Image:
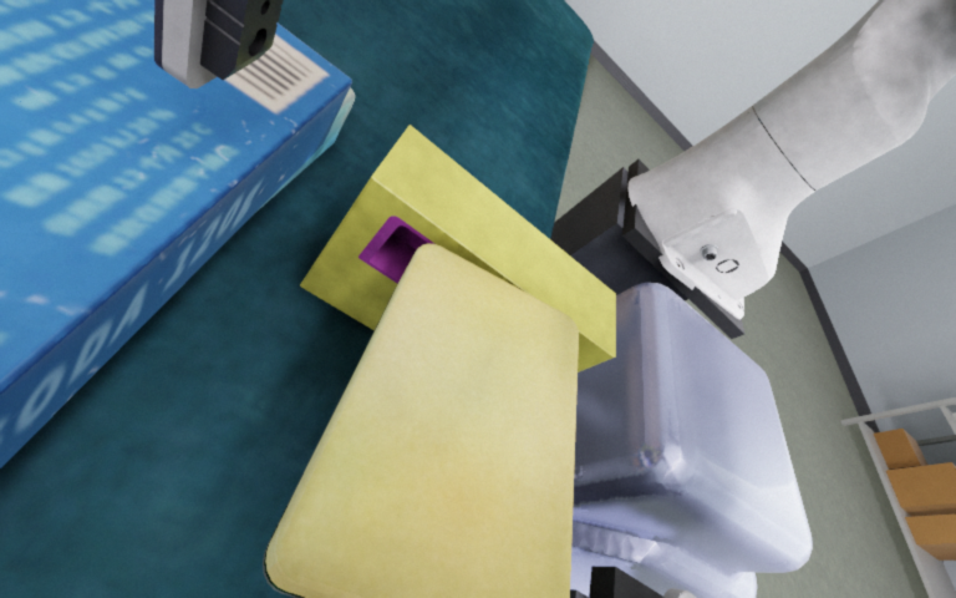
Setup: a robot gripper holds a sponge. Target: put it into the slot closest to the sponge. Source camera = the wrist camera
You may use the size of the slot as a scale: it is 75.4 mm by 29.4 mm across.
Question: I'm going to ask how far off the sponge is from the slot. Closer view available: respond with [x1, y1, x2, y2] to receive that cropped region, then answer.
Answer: [180, 78, 700, 598]
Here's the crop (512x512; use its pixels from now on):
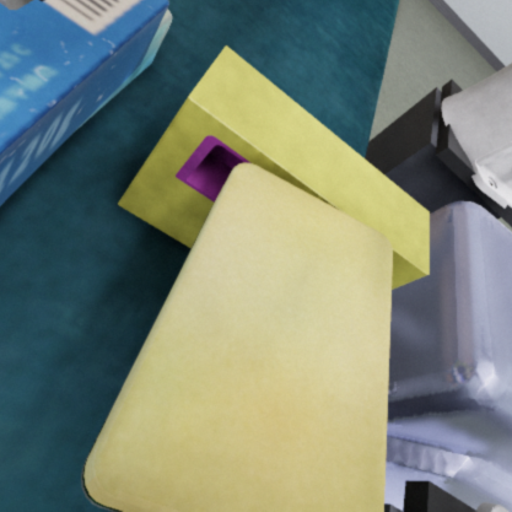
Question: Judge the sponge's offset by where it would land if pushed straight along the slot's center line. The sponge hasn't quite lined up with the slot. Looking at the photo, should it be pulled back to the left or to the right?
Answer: It should be pulled back to the left.
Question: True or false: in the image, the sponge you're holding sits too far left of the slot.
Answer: False
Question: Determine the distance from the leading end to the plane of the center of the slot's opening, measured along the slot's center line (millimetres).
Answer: 2.3
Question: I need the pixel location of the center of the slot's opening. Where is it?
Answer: (273, 212)
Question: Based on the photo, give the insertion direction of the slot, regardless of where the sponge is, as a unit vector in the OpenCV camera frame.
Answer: [0.22, -0.72, 0.65]
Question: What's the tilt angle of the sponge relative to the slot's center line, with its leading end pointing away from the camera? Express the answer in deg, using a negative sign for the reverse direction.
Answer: 3.2
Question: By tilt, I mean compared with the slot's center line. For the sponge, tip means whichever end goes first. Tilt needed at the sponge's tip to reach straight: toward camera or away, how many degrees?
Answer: Toward, 3.2°
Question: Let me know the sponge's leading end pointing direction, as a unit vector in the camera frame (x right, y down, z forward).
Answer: [0.20, -0.69, 0.70]
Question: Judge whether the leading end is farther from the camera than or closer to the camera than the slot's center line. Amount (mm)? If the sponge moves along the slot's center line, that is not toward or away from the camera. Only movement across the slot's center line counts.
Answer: 6.5 mm closer
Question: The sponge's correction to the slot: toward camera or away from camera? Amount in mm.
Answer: Away from camera, 6.5 mm.
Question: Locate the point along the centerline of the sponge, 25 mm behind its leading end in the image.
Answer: (294, 261)
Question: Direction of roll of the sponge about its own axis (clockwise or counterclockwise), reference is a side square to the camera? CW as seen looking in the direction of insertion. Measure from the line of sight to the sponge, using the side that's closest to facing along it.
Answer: Clockwise
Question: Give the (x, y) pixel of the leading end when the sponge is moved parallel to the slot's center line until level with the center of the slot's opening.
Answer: (306, 212)
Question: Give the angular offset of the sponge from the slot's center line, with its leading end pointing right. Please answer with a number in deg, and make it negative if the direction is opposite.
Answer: -0.8
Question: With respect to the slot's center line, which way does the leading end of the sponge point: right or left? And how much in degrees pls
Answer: 0.8° left
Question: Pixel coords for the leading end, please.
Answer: (305, 216)
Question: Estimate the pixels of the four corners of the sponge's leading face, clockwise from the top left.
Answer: (248, 158), (388, 234), (353, 265), (224, 199)
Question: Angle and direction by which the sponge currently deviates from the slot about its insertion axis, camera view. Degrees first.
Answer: 10.3° counterclockwise
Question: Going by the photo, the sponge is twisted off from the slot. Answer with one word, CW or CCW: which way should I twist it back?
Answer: CW
